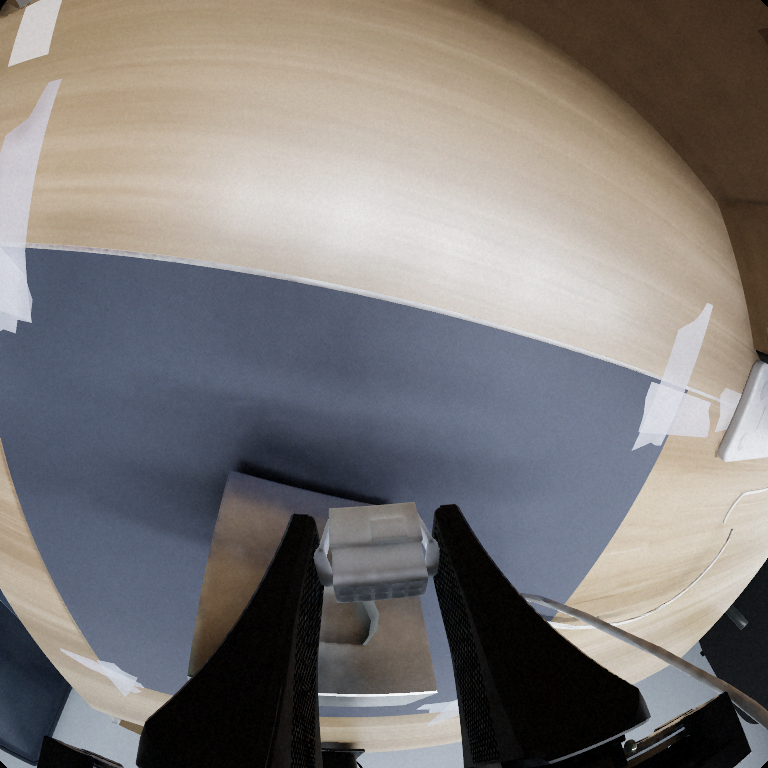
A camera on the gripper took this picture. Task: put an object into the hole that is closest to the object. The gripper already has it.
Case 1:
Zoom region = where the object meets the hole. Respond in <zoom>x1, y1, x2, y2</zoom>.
<zoom>210, 440, 460, 690</zoom>
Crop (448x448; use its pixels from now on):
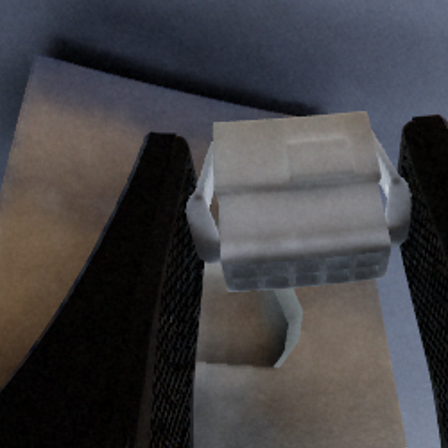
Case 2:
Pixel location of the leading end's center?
(299, 221)
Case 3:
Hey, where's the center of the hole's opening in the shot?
(210, 293)
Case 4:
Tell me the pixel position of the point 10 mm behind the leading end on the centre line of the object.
(298, 186)
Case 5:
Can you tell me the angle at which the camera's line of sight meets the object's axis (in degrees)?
31
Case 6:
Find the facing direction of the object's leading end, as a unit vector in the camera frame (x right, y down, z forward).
[0.00, 0.85, 0.52]
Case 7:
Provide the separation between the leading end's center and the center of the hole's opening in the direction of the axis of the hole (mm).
34.4
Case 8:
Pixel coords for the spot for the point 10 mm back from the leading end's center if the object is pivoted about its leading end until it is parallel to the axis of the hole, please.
(326, 188)
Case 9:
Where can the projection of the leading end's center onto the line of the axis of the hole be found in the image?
(277, 209)
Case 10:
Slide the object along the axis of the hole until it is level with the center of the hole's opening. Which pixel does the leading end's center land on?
(227, 303)
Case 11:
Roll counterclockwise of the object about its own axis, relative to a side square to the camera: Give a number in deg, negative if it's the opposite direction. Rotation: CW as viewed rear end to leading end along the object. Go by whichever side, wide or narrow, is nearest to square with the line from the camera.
4
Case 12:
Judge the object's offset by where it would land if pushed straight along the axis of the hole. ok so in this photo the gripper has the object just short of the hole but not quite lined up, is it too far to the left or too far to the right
too far to the right
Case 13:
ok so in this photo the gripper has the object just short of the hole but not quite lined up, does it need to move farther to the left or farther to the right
farther to the left
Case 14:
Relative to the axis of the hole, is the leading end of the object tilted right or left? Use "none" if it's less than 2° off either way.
right
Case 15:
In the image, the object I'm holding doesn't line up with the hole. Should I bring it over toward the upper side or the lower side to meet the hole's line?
upper
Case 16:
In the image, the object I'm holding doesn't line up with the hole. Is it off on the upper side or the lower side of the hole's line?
lower
